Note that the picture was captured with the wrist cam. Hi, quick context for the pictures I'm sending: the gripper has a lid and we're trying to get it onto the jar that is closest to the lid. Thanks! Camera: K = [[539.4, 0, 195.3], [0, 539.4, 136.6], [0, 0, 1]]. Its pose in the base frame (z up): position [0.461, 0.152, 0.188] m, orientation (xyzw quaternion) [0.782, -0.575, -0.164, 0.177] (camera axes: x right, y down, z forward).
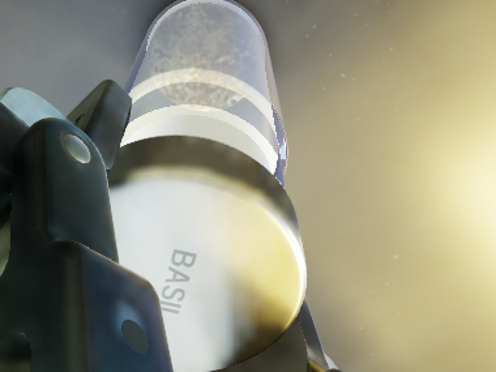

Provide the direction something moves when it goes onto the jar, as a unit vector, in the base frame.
[0.00, 0.00, -1.00]
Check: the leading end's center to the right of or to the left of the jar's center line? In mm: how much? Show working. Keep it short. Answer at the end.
Leading end at (181, 236), jar at (194, 160)
Gap along the axis ≈ 25.6 mm
Pushed straight on, it lands at (189, 167)
Its miss has a component of 3.6 px to the left
Scale that way ≈ 4.27 px/mm
Offset = 3.6 / 4.27 = 0.8 mm
Answer: Left, 0.8 mm
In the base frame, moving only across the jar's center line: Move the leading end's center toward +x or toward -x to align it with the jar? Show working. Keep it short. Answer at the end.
Move to the right ≈ 0.8 mm, along [0.19, -0.98, 0.00]
Move further from the camera ≈ -2.1 mm, along [-0.98, -0.19, 0.00]
x: 0.8 × 0.19 + -2.1 × -0.98 = 2.2 mm
Answer: +x
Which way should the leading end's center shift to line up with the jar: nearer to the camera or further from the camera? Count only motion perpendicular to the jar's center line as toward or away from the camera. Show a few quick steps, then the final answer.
Leading end at (181, 236), jar at (194, 160)
Gap along the axis ≈ 25.6 mm
Pushed straight on, it lands at (189, 167)
Its miss has a component of 7.7 px further from the camera
Scale that way ≈ 3.67 px/mm
Offset = 7.7 / 3.67 = 2.1 mm
Answer: Nearer
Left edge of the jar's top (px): (103, 150)
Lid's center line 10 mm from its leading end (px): (177, 271)
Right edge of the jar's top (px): (284, 170)
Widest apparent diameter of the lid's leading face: 232 px
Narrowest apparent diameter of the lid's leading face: 187 px
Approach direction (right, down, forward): [0.05, -0.47, 0.88]
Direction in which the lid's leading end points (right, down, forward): [0.05, -0.46, 0.89]
